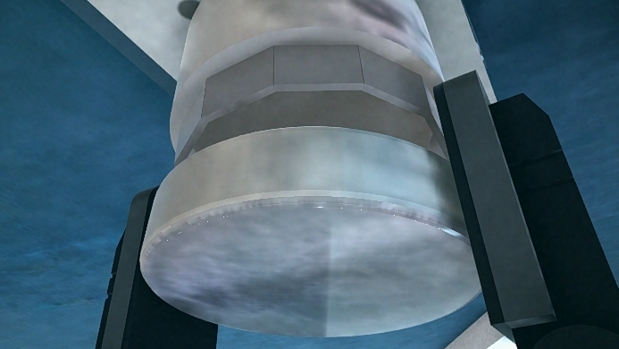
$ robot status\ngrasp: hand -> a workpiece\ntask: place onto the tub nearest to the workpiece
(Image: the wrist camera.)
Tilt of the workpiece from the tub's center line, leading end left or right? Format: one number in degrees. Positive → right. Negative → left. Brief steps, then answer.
Leading end at [317, 224]
10 mm back along its center line: [316, 275]
If it were straight, that would be at [320, 274]
The difference has a component of 3.6 px left
At about 5.76 px/mm, that's 3.6 / 5.76 = 0.6 mm
Its rear end leans asin(0.6 / 10) = 3° that way, so its leading end points right
Answer: 3
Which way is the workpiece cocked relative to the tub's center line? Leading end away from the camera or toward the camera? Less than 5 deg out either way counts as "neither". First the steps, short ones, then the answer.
Leading end at [317, 224]
10 mm back along its center line: [316, 275]
If it were straight, that would be at [320, 274]
The difference has a component of 1.1 px away from the camera
At about 2.52 px/mm, that's 1.1 / 2.52 = 0.4 mm
Its rear end leans asin(0.4 / 10) = 2° that way, so its leading end points toward the camera
Answer: neither
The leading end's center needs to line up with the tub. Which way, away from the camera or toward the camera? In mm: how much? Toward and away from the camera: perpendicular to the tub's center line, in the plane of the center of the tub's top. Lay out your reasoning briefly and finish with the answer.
Leading end at [317, 224], tub at [315, 183]
Gap along the axis ≈ 7.0 mm
Pushed straight on, it lands at [315, 193]
Its miss has a component of 9.6 px away from the camera
Scale that way ≈ 3.0 px/mm
Offset = 9.6 / 3.0 = 3.2 mm
Answer: toward, 3.2 mm
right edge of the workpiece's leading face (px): [474, 223]
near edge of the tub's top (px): [310, 79]
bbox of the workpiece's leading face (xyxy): [156, 122, 478, 283]
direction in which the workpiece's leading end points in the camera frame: [0.01, -0.81, 0.59]
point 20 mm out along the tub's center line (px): [321, 282]
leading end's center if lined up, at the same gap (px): [317, 215]
